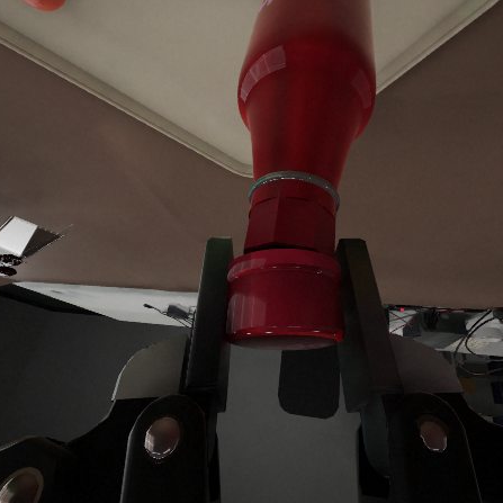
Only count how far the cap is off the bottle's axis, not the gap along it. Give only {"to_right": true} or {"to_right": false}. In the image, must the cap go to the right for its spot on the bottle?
{"to_right": true}

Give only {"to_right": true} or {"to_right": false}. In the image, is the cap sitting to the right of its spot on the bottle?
{"to_right": false}

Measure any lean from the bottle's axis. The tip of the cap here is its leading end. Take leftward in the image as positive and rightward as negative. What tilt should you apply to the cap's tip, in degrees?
-7.0°

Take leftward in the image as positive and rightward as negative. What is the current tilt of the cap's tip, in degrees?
7.0°

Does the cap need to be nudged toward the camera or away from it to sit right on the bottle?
Toward it

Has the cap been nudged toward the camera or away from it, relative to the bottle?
Away from it

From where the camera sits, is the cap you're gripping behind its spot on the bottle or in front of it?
Behind
